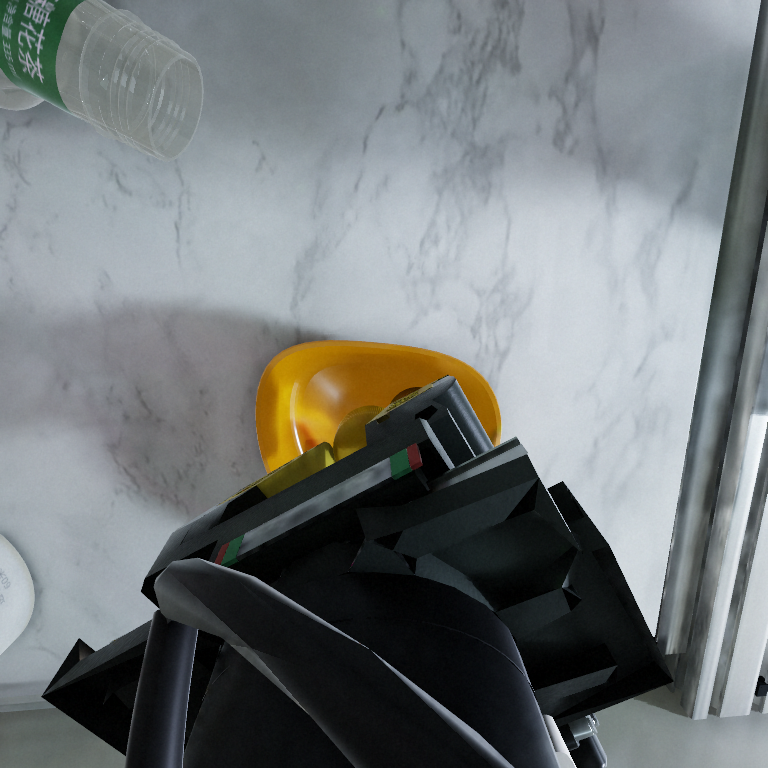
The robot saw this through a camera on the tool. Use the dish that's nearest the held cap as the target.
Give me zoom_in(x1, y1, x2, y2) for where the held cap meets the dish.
zoom_in(170, 250, 590, 670)
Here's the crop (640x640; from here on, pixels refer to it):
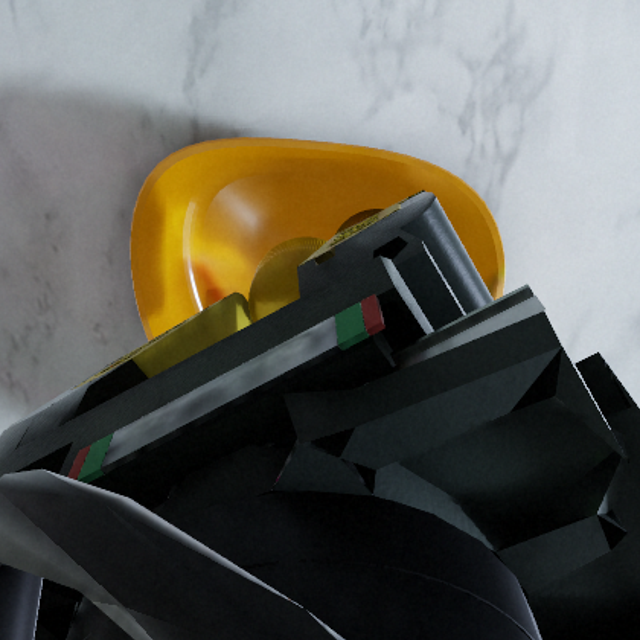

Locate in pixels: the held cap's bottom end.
(307, 288)

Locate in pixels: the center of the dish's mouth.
(311, 303)

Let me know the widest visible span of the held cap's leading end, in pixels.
109 px

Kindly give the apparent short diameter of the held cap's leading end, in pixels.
102 px

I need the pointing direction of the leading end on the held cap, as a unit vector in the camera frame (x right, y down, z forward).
[0.04, -0.23, 0.97]

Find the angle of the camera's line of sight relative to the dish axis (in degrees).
23°

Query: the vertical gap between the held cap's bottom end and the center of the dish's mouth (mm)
5.7 mm

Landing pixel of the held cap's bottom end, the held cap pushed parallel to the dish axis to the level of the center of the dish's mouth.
(306, 281)

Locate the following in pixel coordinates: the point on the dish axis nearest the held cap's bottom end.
(311, 311)

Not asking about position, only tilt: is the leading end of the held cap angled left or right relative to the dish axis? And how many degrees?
Right, 5°

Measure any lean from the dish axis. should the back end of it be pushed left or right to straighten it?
right

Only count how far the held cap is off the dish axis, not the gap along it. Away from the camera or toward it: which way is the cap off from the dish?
toward

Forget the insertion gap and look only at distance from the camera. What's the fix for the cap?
Move it away from the camera.
